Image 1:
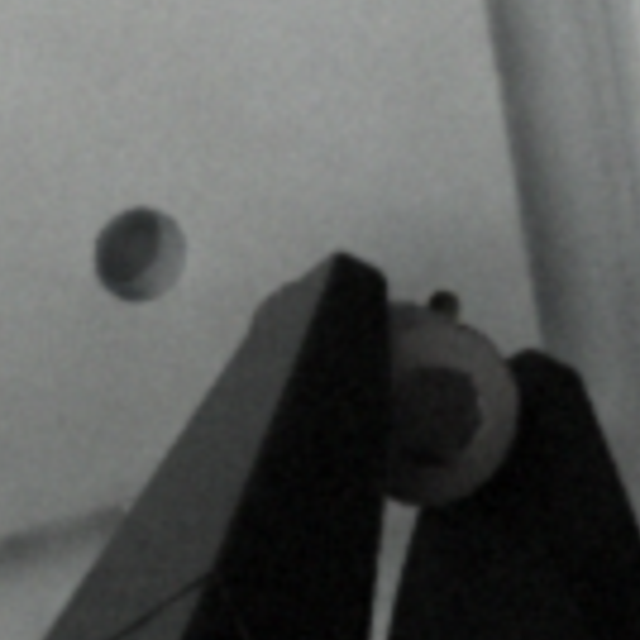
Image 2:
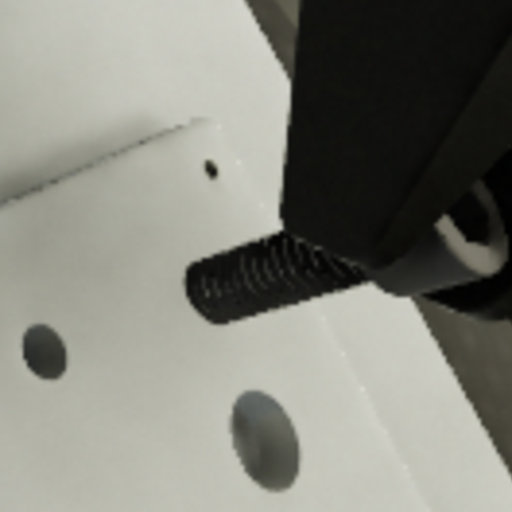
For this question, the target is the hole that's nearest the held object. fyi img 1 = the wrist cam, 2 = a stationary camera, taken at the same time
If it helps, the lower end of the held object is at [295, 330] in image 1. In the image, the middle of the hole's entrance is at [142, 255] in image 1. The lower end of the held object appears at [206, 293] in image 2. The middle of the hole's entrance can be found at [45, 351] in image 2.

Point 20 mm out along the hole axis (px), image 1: [204, 296]
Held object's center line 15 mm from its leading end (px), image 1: [365, 373]
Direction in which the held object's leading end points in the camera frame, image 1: [-0.32, -0.11, 0.94]
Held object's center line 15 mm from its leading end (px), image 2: [329, 254]
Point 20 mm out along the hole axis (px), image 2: [153, 318]
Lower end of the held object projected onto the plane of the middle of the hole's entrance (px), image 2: [24, 352]
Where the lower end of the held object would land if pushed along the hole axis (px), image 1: [184, 261]

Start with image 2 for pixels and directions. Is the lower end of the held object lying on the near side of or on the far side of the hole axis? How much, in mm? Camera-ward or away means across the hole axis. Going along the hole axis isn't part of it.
4.2 mm to the near side
